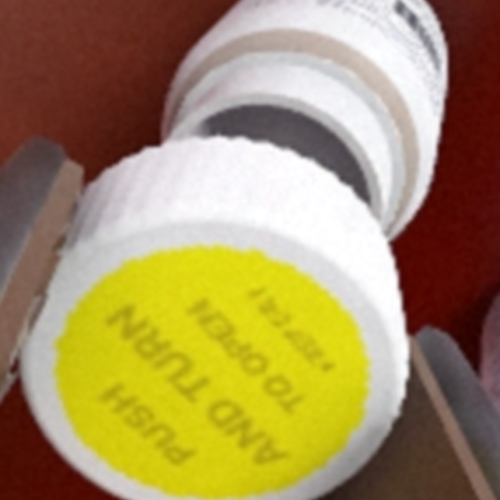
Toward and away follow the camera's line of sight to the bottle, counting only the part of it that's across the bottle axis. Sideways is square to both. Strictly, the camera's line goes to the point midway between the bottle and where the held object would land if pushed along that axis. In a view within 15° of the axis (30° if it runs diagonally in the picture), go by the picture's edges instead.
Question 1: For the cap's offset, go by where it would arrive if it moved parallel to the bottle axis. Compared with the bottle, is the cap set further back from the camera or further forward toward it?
Further forward

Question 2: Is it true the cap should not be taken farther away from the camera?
No

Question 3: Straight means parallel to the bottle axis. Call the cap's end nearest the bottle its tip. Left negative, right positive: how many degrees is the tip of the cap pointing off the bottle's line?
-10°

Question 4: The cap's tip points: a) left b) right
a

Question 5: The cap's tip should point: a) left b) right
b
